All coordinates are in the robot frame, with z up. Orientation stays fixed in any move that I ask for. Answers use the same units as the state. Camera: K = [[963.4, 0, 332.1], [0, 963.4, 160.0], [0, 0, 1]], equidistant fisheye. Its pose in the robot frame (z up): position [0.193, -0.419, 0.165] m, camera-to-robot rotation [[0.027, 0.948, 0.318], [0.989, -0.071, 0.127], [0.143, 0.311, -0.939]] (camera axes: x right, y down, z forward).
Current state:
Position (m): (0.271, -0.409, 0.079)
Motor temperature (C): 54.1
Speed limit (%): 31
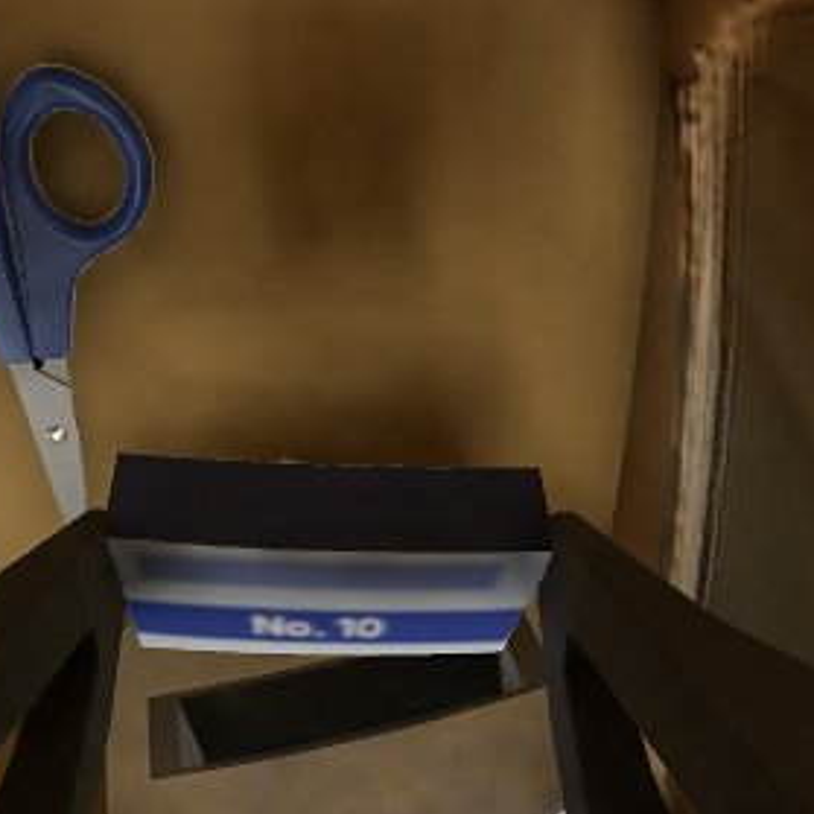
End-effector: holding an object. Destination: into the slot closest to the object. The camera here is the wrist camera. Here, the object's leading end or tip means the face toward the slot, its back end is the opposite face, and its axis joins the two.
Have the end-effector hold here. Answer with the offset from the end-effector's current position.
(0.000, 0.000, 0.000)

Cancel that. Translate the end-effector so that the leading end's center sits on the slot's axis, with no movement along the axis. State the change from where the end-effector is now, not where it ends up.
(0.000, 0.000, 0.000)

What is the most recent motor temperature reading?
54.1 C
